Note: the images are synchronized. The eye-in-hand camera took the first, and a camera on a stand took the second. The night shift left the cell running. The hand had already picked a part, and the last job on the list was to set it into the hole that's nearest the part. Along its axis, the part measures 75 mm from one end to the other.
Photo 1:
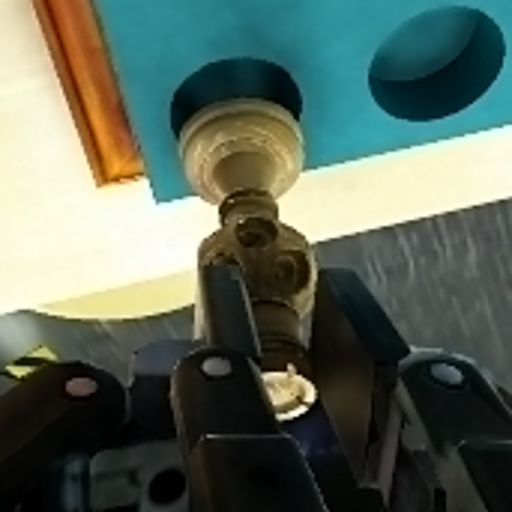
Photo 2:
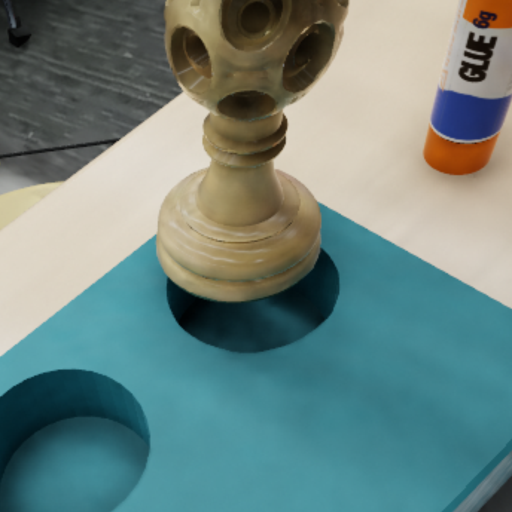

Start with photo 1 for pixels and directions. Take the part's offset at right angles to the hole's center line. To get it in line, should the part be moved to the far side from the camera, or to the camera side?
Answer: To the camera side, 4 mm.
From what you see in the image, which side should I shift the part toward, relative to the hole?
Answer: The right
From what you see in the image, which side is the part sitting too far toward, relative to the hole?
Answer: The left
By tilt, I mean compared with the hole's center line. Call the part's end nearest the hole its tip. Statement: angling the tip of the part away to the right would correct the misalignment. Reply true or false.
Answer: false
